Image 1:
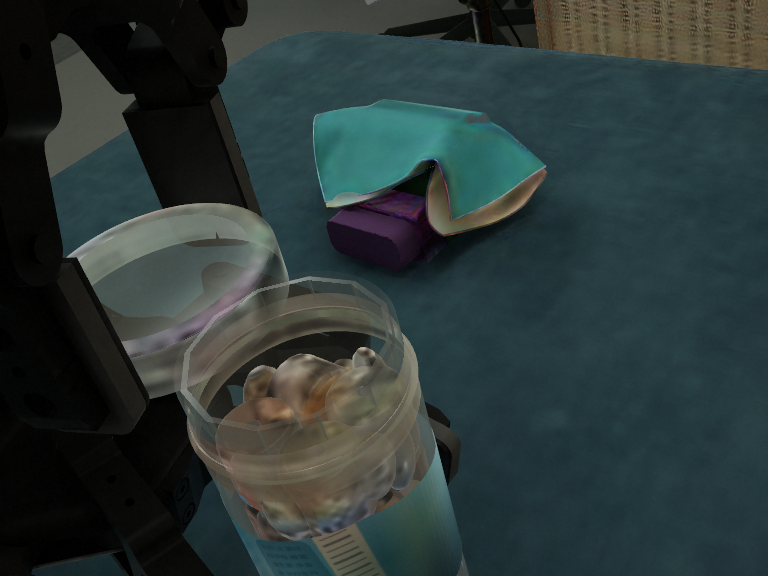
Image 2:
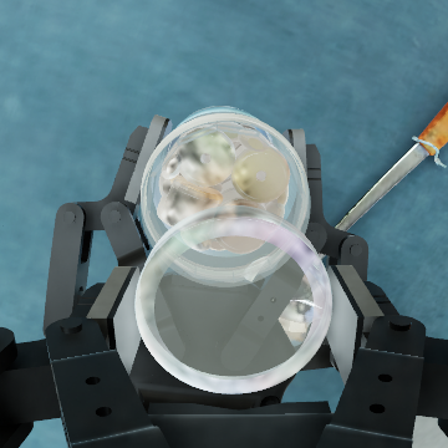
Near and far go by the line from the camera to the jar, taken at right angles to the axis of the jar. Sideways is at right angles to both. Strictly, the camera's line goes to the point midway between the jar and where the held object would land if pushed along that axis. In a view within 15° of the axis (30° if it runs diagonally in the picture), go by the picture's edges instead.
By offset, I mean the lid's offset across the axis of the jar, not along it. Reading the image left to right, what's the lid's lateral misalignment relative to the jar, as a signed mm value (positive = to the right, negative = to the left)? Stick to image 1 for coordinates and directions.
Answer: -20.1 mm
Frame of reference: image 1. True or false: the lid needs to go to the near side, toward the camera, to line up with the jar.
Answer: True
